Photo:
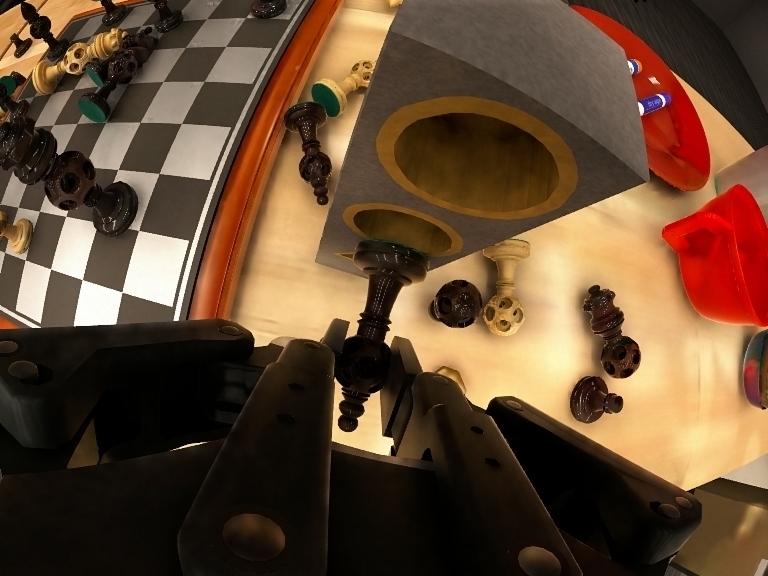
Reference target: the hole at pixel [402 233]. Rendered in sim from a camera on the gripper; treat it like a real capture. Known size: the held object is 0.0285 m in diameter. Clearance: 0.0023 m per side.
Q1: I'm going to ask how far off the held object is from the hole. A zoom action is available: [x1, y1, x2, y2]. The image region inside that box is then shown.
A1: [190, 130, 580, 520]
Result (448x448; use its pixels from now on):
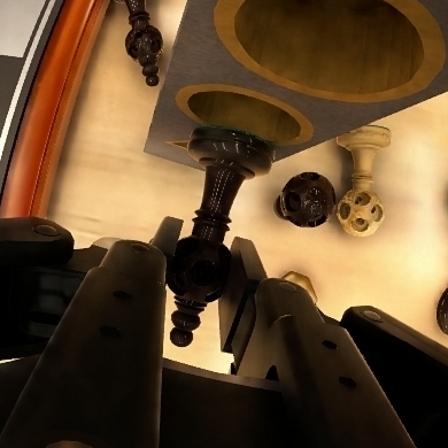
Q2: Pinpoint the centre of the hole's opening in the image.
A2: (243, 118)
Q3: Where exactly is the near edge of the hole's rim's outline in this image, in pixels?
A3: (250, 96)
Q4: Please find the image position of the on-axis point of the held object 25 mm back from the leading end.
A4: (213, 215)
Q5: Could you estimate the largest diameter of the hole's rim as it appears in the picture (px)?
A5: 116
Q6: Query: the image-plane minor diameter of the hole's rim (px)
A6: 41
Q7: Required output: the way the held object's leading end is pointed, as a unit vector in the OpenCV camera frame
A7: [0.27, -0.95, 0.16]
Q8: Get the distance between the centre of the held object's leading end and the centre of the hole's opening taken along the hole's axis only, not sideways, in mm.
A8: 2.0
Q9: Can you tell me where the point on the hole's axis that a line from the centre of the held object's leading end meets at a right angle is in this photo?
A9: (241, 125)
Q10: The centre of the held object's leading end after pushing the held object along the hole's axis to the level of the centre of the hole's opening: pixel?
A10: (236, 135)
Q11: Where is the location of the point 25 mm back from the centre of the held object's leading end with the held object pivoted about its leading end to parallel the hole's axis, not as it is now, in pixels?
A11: (214, 215)
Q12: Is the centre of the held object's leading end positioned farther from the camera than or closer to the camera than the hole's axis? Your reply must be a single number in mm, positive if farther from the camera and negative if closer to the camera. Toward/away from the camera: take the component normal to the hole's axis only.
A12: 17.2
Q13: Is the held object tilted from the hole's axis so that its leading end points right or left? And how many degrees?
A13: 0°
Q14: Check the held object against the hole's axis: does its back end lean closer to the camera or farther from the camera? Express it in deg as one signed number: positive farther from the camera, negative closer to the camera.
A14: 1
